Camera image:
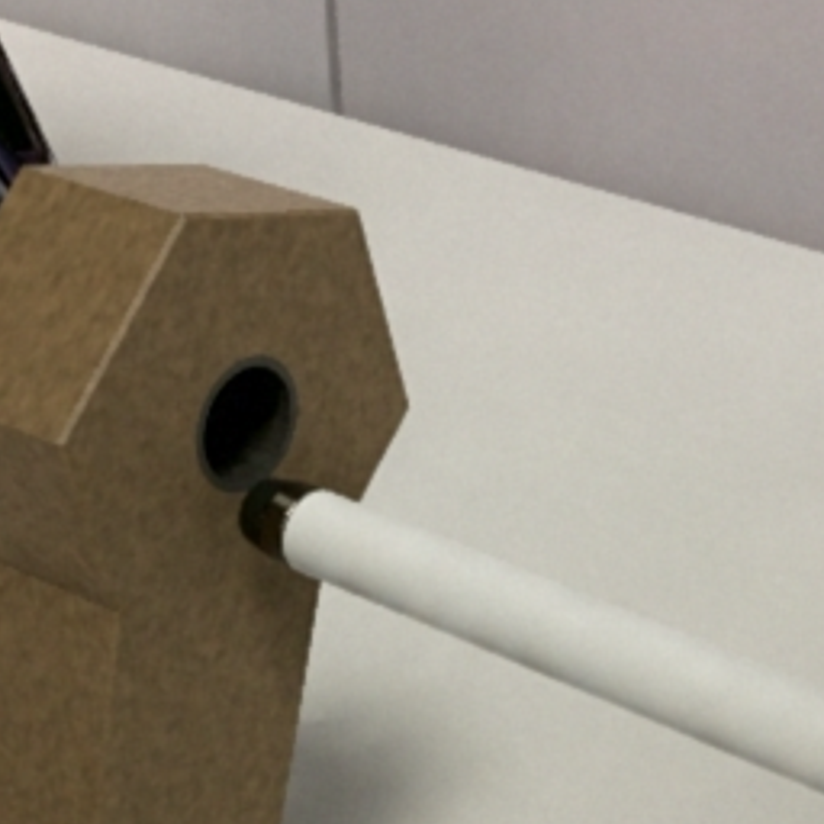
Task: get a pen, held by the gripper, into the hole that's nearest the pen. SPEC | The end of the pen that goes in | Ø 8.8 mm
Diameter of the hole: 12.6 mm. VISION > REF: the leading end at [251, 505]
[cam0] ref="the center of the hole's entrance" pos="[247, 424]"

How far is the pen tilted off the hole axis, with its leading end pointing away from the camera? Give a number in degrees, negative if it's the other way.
1
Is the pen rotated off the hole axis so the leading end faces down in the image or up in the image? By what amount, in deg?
Up, 1°
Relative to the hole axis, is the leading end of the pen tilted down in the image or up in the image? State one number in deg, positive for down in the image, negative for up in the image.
-1
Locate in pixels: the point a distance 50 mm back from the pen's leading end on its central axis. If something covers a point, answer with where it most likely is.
[625, 660]
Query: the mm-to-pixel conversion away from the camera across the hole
6.5
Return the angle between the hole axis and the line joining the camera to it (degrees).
48°
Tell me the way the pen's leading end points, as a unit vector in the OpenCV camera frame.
[-0.76, -0.27, 0.60]
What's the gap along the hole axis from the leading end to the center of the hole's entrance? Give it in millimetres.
3.4 mm
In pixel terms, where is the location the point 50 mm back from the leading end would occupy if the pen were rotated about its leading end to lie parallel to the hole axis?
[632, 650]
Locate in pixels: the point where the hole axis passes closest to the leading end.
[271, 432]
